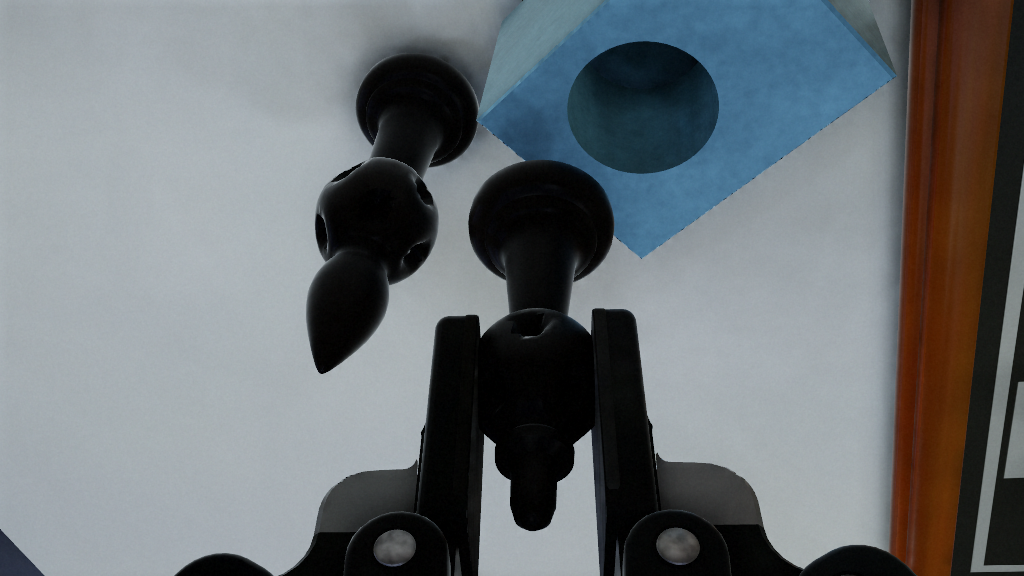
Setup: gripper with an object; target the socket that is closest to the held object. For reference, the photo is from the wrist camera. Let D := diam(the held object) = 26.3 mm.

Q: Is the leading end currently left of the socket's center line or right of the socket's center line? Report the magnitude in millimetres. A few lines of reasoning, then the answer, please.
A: Leading end at [541, 216], socket at [642, 110]
Gap along the axis ≈ 19.6 mm
Pushed straight in, it lands at [550, 157]
Its miss has a component of 88.0 px left
Scale that way ≈ 5.21 px/mm
Offset = 88.0 / 5.21 = 16.9 mm
=> Left, 16.9 mm
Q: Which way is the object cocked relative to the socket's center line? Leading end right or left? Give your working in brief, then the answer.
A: Leading end at [541, 216]
50 mm back along its center line: [535, 424]
If it were straight, that would be at [511, 421]
The difference has a component of 23.7 px right
At about 6.94 px/mm, that's 23.7 / 6.94 = 3.4 mm
Its tail end leans asin(3.4 / 50) = 4° that way, so its leading end points left
=> Left
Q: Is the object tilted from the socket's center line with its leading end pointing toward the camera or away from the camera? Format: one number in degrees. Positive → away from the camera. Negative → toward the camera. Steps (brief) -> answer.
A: If it were straight, the object would be seen about 36° from end-on
It's seen about 37° from end-on
Its tail end leans 37 - 36 = 1° away from the camera, so its leading end points toward the camera
=> -1
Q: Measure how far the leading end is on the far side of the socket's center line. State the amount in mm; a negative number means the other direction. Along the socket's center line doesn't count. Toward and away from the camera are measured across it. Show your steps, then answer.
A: Leading end at [541, 216], socket at [642, 110]
Gap along the axis ≈ 19.6 mm
Pushed straight in, it lands at [550, 157]
Its miss has a component of 53.6 px away from the camera
Scale that way ≈ 4.48 px/mm
Offset = 53.6 / 4.48 = 12.0 mm
=> 12.0
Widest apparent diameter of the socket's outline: 151 px
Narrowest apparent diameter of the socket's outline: 131 px
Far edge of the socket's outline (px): [634, 173]
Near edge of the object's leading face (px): [544, 156]
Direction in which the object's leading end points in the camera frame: [0.04, -0.65, 0.76]
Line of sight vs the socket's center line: 30°
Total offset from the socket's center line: 20.7 mm
